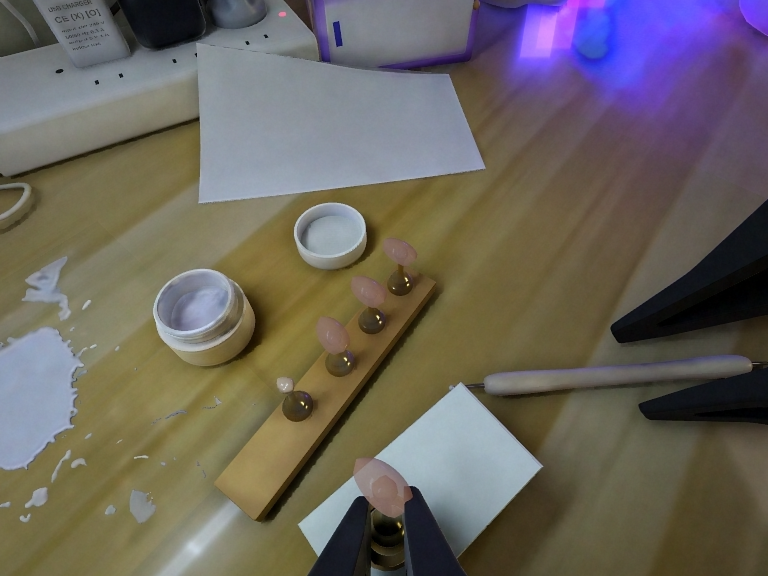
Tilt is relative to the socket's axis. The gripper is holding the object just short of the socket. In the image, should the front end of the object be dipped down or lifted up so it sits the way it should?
up

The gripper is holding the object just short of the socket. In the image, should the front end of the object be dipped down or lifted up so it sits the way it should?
up

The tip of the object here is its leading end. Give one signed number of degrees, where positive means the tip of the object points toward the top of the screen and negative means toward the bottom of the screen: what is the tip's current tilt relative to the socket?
-16.6

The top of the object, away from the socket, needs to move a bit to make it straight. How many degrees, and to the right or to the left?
1.9° to the right
